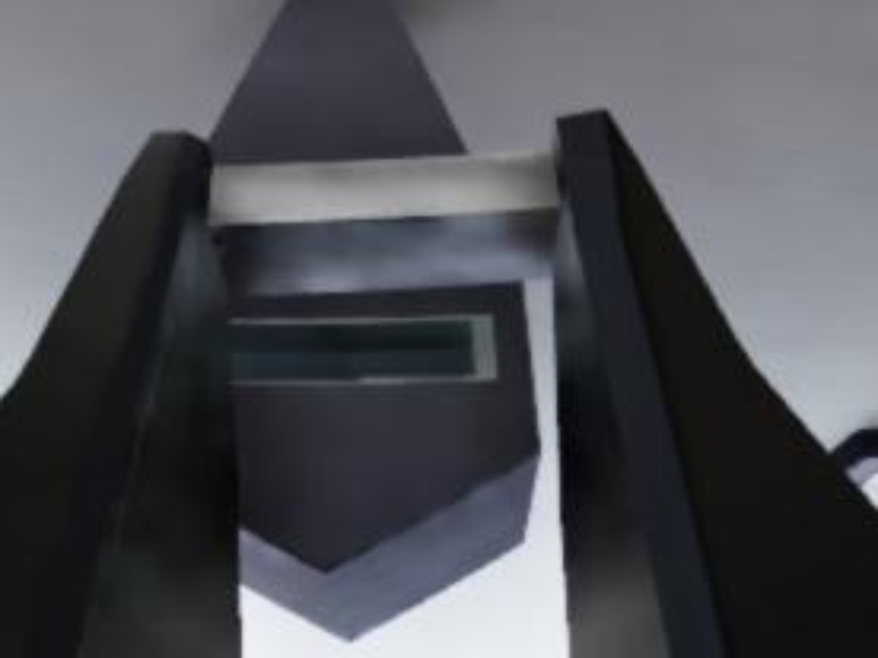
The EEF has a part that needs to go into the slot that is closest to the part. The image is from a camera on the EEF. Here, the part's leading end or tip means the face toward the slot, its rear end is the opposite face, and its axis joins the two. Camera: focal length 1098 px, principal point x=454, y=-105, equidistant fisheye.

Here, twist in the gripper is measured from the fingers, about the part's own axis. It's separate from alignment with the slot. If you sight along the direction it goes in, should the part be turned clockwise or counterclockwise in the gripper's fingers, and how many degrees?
Clockwise, 2.7 degrees
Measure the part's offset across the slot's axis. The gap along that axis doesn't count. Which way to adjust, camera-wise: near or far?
Far.
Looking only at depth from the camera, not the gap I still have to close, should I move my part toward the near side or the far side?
Toward the far side.
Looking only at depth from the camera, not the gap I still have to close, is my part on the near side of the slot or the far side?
It's on the near side.
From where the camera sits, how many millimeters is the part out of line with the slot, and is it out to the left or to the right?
7.8 mm, to the right
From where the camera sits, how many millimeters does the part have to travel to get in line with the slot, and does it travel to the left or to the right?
7.8 mm, to the left
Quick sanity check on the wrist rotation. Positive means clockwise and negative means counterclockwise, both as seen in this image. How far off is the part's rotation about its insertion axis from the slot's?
-1.9°
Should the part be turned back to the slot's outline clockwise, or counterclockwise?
clockwise
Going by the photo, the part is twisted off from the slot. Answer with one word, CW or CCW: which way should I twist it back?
CW
